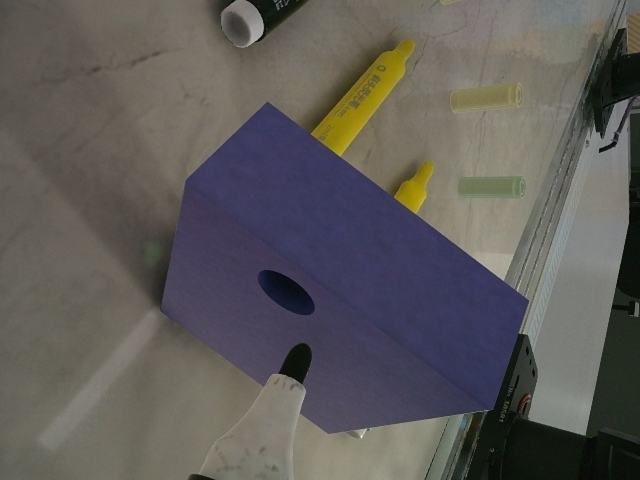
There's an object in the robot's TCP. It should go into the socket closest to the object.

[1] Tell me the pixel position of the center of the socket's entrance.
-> (285, 293)

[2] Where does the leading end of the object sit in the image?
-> (305, 344)

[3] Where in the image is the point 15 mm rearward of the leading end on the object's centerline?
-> (270, 425)

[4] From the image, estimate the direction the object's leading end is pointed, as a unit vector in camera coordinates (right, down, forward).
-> [0.36, -0.72, 0.59]

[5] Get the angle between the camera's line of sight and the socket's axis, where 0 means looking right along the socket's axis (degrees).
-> 66

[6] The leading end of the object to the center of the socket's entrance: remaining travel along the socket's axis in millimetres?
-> 8.1 mm

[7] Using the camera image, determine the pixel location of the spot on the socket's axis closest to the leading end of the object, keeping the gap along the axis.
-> (262, 325)

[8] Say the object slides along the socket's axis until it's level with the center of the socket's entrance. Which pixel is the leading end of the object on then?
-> (327, 309)

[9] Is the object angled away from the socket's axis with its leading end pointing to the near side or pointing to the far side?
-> Far side

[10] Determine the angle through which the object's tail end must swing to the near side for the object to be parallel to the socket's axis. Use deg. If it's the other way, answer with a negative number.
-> -4

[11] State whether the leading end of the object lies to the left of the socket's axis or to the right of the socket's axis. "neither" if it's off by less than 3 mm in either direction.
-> Right

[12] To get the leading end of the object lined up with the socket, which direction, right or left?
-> Left

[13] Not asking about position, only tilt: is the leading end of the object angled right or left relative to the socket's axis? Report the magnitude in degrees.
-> 7° left

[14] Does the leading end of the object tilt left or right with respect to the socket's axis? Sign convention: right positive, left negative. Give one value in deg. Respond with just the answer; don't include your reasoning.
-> -7

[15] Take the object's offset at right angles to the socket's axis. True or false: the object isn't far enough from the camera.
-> True

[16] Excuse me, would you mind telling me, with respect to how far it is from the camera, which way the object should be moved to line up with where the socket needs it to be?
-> Farther from the camera

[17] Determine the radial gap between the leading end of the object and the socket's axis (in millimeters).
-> 9.6
